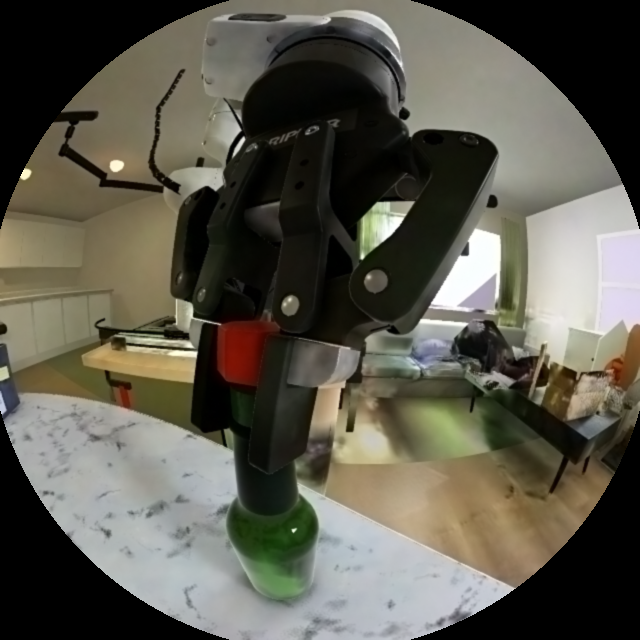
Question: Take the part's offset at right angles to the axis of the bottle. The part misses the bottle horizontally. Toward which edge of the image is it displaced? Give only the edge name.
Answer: left

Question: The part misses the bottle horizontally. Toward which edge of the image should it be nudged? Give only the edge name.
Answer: right

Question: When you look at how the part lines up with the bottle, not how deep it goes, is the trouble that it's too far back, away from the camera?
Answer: No
